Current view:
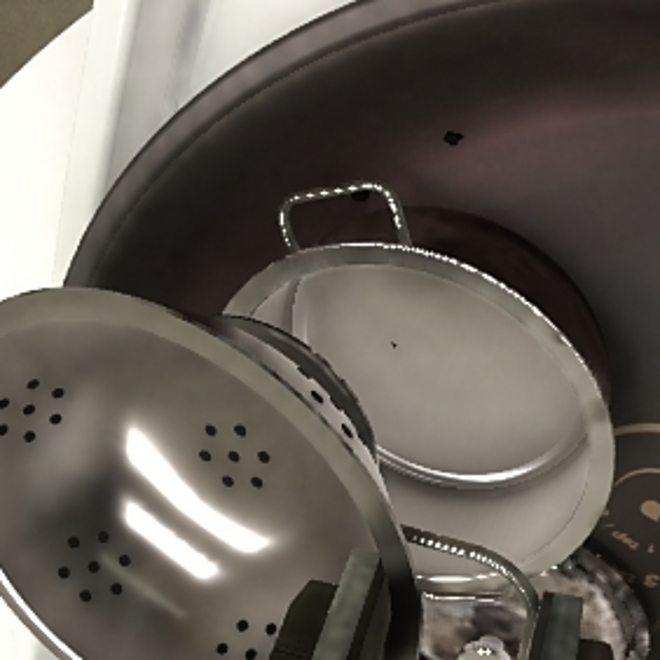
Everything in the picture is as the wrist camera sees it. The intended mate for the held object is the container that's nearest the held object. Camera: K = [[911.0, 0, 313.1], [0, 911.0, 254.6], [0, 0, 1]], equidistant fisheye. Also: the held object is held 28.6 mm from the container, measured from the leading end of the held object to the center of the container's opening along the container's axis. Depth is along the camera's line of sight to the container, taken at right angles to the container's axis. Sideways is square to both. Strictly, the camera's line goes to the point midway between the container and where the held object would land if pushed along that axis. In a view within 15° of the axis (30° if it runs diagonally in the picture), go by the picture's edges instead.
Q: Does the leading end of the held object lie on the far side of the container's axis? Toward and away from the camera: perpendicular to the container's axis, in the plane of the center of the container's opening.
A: No
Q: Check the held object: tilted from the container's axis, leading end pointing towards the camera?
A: No
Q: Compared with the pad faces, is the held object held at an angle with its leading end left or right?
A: Right
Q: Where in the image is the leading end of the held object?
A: [249, 439]
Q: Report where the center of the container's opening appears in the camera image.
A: [397, 439]
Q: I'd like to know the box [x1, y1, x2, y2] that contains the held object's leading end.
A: [135, 314, 378, 548]
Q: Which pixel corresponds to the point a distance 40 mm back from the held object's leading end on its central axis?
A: [145, 553]
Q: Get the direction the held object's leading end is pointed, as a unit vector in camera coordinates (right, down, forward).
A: [0.40, -0.35, 0.85]
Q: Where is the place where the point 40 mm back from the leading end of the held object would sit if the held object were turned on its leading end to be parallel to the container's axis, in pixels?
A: [147, 568]
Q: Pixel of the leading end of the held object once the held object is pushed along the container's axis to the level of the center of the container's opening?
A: [306, 365]
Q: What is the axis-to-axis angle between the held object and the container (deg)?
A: 6°
